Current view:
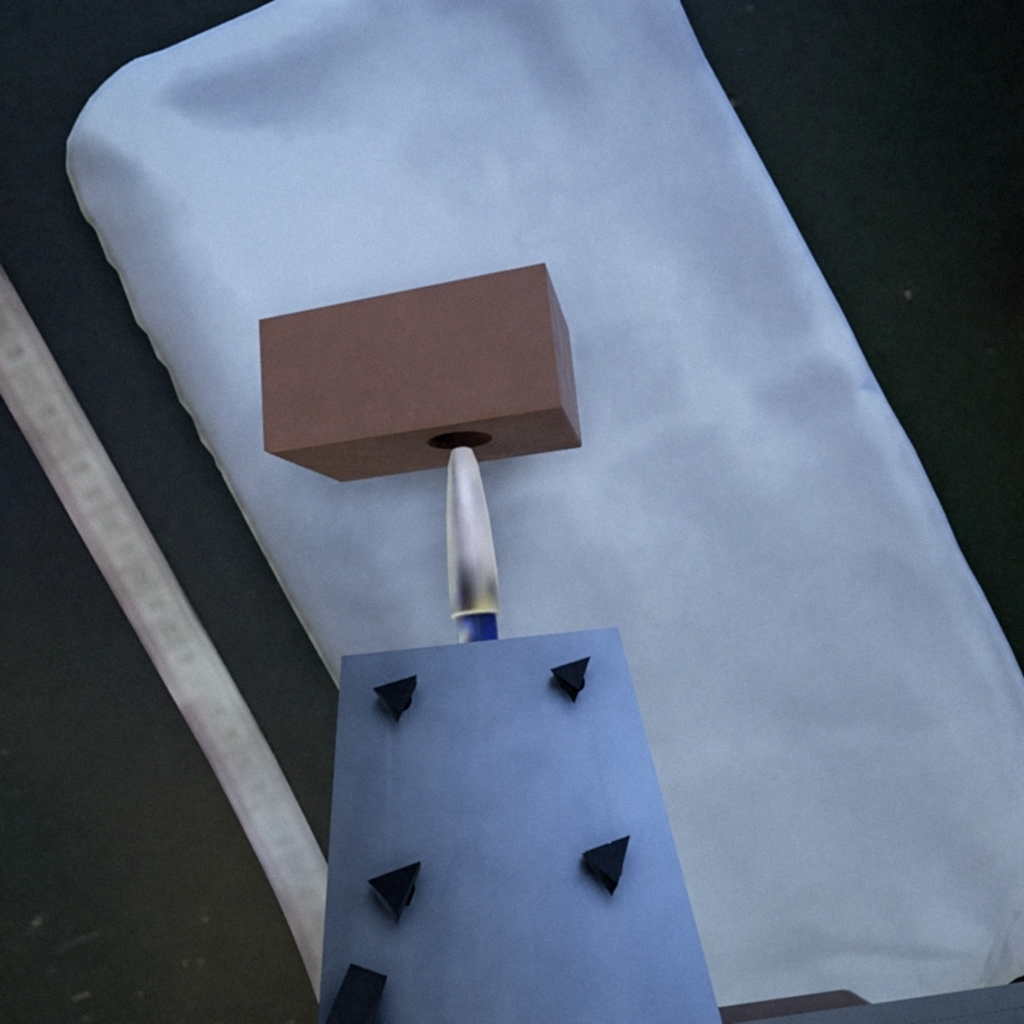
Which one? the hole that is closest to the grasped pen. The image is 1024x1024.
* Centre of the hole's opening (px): [459, 440]
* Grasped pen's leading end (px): [461, 449]
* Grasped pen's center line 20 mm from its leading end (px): [469, 538]
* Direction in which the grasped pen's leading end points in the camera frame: [-0.10, -0.95, 0.29]
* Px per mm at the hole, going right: 4.7
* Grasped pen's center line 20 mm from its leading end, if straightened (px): [469, 541]
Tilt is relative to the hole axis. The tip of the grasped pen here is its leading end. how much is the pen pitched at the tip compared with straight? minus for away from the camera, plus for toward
-8°
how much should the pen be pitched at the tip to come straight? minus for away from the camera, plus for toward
+8°
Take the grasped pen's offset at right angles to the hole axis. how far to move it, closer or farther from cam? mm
closer, 1.5 mm
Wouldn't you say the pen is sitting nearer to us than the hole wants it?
No
